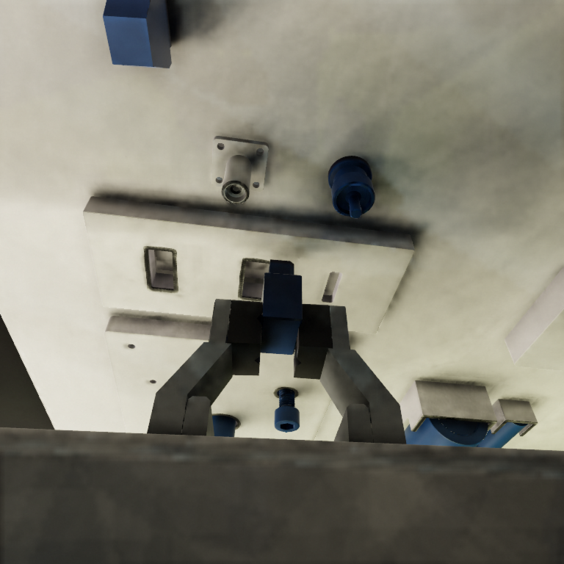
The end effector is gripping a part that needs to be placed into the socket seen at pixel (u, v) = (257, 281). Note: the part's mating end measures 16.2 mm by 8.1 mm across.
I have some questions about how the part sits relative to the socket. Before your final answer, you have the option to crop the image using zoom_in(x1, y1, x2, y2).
zoom_in(160, 150, 400, 390)
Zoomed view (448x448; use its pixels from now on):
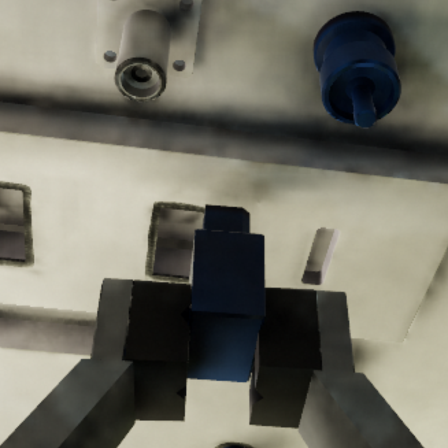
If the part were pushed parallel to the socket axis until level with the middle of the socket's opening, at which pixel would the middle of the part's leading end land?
x=224, y=190
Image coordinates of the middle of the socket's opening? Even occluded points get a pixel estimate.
x=182, y=245
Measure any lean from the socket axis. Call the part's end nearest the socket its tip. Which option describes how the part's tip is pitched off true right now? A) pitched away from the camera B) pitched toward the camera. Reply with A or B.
B
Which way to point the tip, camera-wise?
Away from the camera.
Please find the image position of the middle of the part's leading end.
x=223, y=235
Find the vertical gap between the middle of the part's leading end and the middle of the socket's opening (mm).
12.3 mm
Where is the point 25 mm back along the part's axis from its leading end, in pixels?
x=220, y=352
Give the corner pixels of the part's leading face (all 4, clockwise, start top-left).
x=205, y=204, x=251, y=208, x=240, y=263, x=198, y=259
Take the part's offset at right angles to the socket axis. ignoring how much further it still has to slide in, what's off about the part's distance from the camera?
it's too close
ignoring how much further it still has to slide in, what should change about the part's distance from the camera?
make it farther
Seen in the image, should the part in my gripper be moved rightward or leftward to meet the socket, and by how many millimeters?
Leftward, 8.0 mm
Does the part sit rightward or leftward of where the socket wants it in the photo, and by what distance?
Rightward, 8.0 mm
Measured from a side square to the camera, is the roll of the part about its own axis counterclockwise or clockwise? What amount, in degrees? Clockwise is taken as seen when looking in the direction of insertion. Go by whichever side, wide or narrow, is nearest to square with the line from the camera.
Clockwise, 5°
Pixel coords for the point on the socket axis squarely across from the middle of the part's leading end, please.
x=179, y=290
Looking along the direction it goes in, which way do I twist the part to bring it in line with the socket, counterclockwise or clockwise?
Twist it 2° clockwise.
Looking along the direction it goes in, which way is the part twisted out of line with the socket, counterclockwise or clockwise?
It's twisted 2° counterclockwise out of line.
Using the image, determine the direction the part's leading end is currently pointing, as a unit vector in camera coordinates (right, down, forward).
[0.02, -0.78, 0.62]
